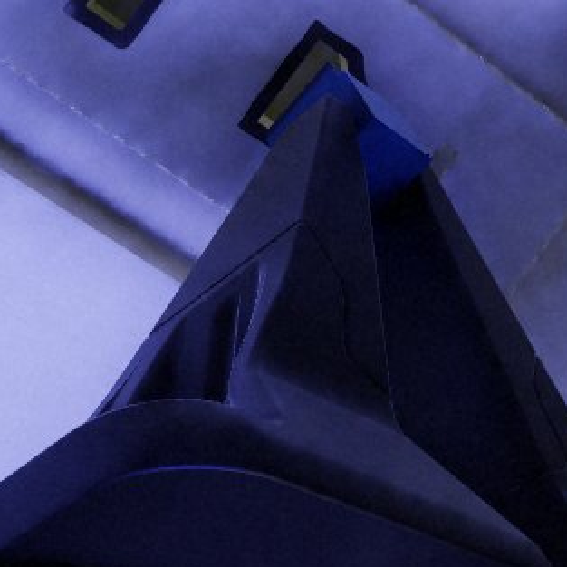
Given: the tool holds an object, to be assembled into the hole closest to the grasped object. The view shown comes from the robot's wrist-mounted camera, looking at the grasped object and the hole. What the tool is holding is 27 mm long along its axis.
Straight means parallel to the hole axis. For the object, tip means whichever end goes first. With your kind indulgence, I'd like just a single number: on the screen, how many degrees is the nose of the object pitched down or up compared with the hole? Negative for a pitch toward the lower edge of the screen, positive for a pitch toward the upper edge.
+14°
